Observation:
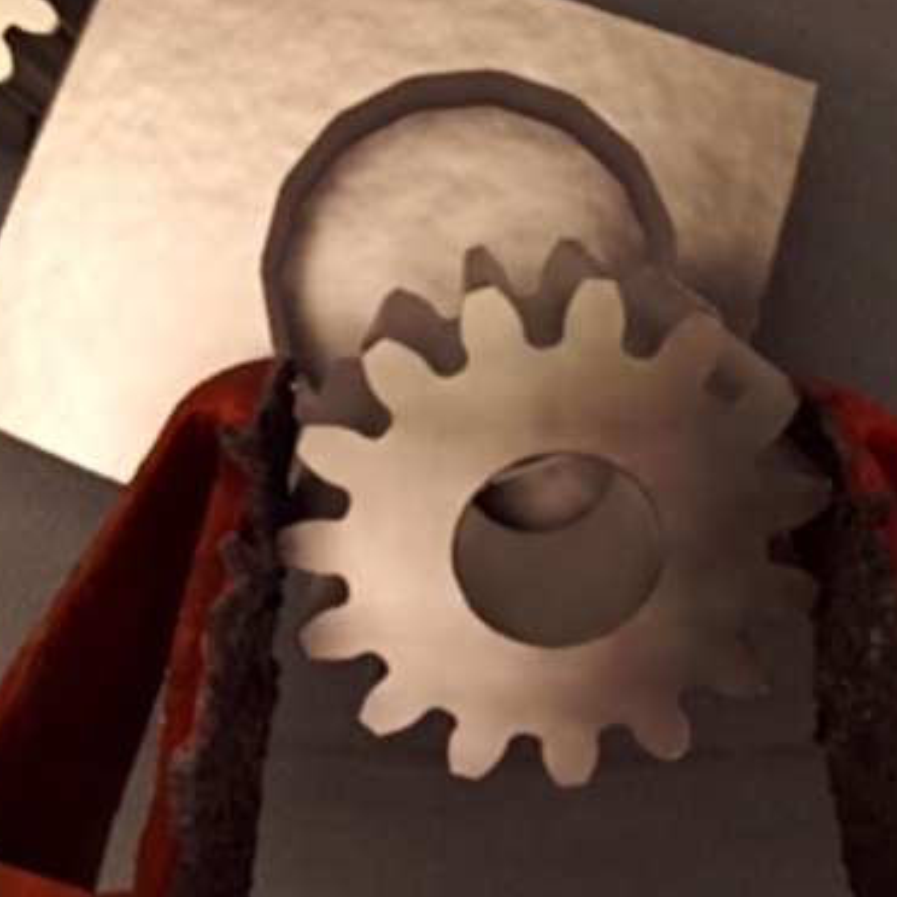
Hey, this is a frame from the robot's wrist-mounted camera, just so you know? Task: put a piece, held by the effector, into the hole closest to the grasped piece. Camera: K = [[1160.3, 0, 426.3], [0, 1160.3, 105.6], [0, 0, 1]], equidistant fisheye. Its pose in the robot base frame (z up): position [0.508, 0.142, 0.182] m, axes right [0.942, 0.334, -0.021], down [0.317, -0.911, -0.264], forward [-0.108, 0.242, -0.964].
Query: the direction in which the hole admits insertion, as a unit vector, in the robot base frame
[0.00, 0.00, -1.00]
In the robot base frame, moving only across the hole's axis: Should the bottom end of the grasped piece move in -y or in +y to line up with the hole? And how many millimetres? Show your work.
Move right ≈ -6.2 mm, along [0.94, 0.33, 0.00]
Move down in the image ≈ -18.9 mm, along [0.33, -0.94, 0.00]
y: -6.2 × 0.33 + -18.9 × -0.94 = 15.7 mm
Answer: +y, 15.7 mm
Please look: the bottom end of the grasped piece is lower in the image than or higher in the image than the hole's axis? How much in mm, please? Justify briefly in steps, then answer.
Lower end at (537, 457), hole at (470, 271)
Gap along the axis ≈ 6.9 mm
Pushed straight in, it lands at (532, 455)
Its miss has a component of 184.9 px down in the image
Scale that way ≈ 9.81 px/mm
Offset = 184.9 / 9.81 = 18.8 mm
Answer: lower, 18.8 mm
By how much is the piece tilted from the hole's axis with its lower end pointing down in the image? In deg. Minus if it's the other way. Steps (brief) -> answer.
Lower end at (537, 457)
20 mm back along its center line: (553, 528)
If it were straight, that would be at (556, 466)
The difference has a component of 62.9 px down in the image
At about 12.6 px/mm, that's 62.9 / 12.6 = 5.0 mm
Its top leans asin(5.0 / 20) = 14° that way, so its lower end points up in the image
Answer: -14
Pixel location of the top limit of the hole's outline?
(468, 67)
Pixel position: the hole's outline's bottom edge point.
(471, 484)
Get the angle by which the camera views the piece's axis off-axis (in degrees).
17°
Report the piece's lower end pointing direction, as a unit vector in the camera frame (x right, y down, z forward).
[0.03, 0.01, 1.00]
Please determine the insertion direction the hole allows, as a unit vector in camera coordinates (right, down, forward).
[0.02, 0.26, 0.96]
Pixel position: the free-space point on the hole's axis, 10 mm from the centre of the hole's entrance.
(471, 257)
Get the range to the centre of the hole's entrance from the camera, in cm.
11.9 cm
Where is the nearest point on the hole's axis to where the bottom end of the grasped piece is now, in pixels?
(471, 262)
